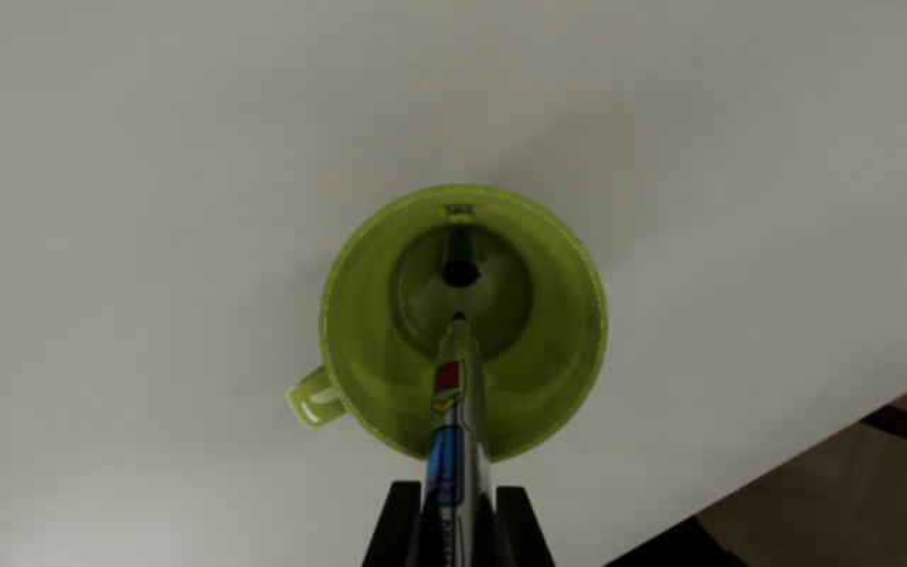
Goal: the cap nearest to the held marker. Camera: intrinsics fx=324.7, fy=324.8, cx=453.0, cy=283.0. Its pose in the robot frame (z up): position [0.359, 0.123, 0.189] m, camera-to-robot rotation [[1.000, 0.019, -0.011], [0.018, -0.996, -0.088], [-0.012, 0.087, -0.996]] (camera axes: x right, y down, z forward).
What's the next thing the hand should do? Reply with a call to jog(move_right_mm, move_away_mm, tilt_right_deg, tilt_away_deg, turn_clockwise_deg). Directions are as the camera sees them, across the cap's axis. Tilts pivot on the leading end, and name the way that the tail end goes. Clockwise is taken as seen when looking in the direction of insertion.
jog(0.1, -2.0, 0, 0, 0)

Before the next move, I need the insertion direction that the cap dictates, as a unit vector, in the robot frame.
[0.00, 0.57, -0.82]

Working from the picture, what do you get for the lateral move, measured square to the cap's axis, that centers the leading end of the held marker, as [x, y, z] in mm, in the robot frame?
[0.1, 1.6, 1.1]

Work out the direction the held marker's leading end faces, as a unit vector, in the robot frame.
[0.00, 0.57, -0.82]
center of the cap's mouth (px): [459, 273]
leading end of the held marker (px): [459, 314]
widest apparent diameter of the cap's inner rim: 32 px
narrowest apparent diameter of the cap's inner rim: 25 px
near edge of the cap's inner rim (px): [459, 260]
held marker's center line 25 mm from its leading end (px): [458, 363]
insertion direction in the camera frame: [0.02, -0.64, 0.77]
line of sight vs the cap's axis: 38°
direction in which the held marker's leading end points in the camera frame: [0.02, -0.64, 0.77]
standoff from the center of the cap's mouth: 24.5 mm
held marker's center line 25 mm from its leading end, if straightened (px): [458, 364]
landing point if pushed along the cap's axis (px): [459, 277]
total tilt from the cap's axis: 0°
